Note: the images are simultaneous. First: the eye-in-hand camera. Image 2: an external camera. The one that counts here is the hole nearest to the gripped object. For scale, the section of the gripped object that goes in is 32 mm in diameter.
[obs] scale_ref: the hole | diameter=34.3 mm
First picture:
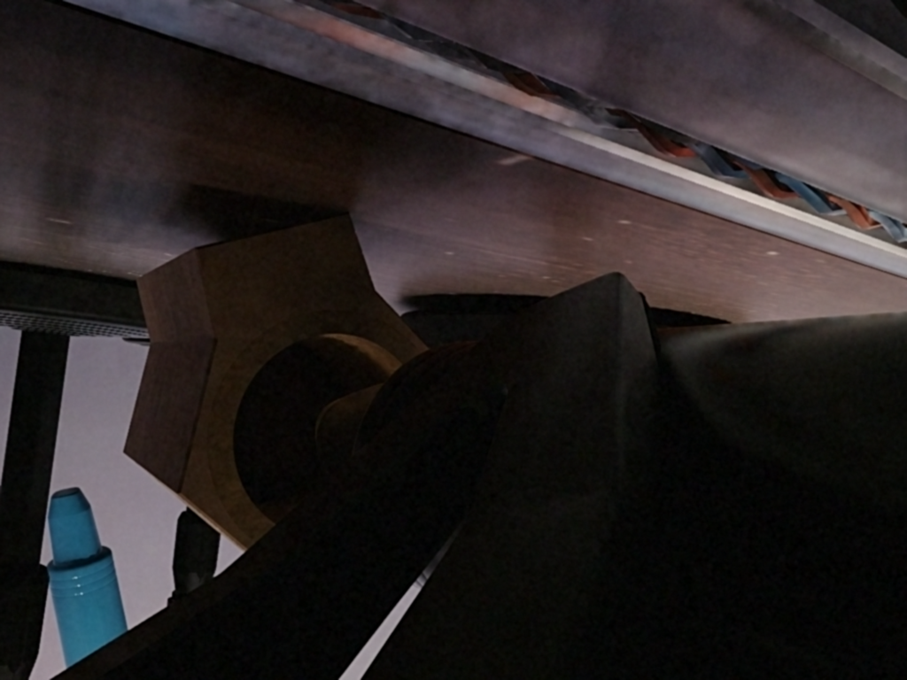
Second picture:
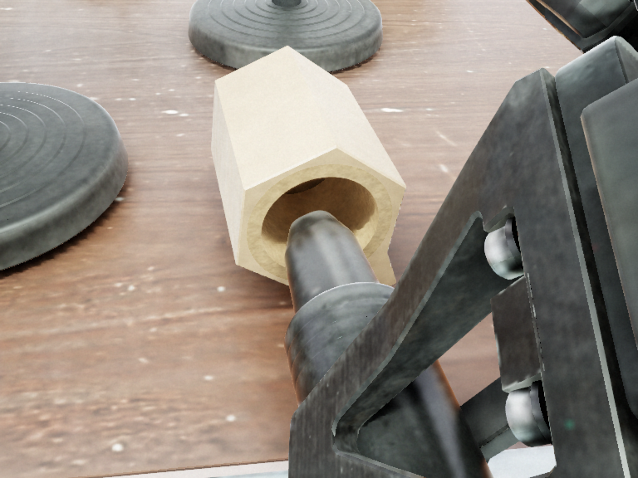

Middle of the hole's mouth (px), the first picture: [335, 436]
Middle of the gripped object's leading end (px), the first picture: [355, 444]
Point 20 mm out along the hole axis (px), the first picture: [384, 447]
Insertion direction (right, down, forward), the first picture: [-0.48, 0.01, 0.88]
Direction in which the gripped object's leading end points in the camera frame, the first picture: [-0.49, 0.03, 0.87]
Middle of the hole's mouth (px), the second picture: [320, 227]
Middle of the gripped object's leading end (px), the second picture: [315, 232]
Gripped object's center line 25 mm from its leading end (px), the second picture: [337, 296]
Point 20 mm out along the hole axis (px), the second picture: [339, 274]
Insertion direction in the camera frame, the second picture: [-0.24, -0.64, 0.73]
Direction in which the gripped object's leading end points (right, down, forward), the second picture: [-0.23, -0.65, 0.73]
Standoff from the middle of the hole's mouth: 3.2 mm
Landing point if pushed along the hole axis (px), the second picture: [312, 225]
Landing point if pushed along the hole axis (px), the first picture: [348, 442]
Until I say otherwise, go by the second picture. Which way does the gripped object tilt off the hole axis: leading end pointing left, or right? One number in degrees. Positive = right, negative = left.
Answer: 1
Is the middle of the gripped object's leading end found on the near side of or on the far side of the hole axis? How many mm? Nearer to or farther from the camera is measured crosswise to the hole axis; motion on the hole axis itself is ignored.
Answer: 1.6 mm to the near side
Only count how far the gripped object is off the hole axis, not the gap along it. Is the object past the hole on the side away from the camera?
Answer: No
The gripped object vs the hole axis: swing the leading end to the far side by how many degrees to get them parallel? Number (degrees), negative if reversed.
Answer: 1
